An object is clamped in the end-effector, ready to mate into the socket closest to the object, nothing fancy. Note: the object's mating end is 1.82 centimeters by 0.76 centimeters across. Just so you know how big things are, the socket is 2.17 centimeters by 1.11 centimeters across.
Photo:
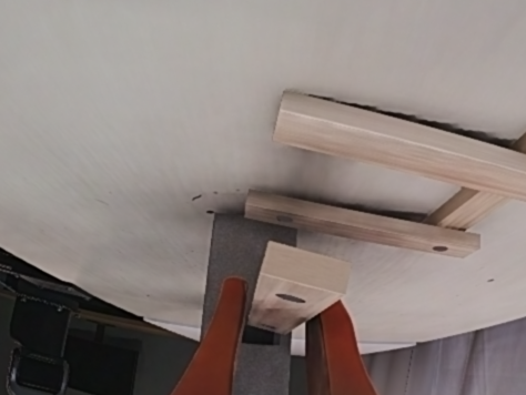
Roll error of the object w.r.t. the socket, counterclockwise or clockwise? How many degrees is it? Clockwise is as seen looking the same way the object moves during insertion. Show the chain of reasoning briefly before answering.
Across its leading end, its midline runs from (248, 316) to (287, 327)
Matched to the socket, that would run from (248, 320) to (288, 323)
So it's rolled about 11° clockwise
So: clockwise, 11°

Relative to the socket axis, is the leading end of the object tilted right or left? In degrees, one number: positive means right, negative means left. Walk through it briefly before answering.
Leading end at (268, 322)
50 mm back along its center line: (278, 307)
If it were straight, that would be at (280, 309)
The difference has a component of 2.3 px left
At about 2.94 px/mm, that's 2.3 / 2.94 = 0.8 mm
Its tail end leans asin(0.8 / 50) = 1° that way, so its leading end points right
So: +1

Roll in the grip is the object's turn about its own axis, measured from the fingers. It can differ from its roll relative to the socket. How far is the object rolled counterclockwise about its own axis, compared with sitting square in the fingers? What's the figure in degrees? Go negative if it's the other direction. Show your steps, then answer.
Across its leading end, its midline runs from (248, 316) to (287, 327)
Square in the fingers, that would run from (248, 320) to (288, 323)
So it's rolled about 11° clockwise
So: -11

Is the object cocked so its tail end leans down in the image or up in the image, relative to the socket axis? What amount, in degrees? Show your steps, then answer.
Leading end at (268, 322)
50 mm back along its center line: (278, 307)
If it were straight, that would be at (280, 309)
The difference has a component of 1.4 px up in the image
At about 2.87 px/mm, that's 1.4 / 2.87 = 0.5 mm
Its tail end leans asin(0.5 / 50) = 1° that way, so its leading end points down in the image
So: up, 1°

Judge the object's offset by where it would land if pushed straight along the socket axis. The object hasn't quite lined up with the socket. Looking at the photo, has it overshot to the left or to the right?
It has overshot to the right.

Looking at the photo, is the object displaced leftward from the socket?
No

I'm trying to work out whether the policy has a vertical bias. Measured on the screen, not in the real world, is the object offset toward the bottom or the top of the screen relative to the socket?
Top

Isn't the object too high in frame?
Yes

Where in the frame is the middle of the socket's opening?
(256, 332)

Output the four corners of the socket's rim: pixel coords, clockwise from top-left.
(234, 318), (281, 322), (279, 346), (232, 342)

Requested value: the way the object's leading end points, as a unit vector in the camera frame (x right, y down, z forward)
[-0.08, 0.47, 0.88]

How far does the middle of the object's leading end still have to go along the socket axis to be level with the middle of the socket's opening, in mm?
Can't tell exactly when looking along the axis: roughly 0 to 20 mm. A side view would settle it.

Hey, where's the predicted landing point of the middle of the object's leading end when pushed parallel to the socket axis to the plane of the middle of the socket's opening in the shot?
(267, 322)

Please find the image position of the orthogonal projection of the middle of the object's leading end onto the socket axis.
(257, 331)
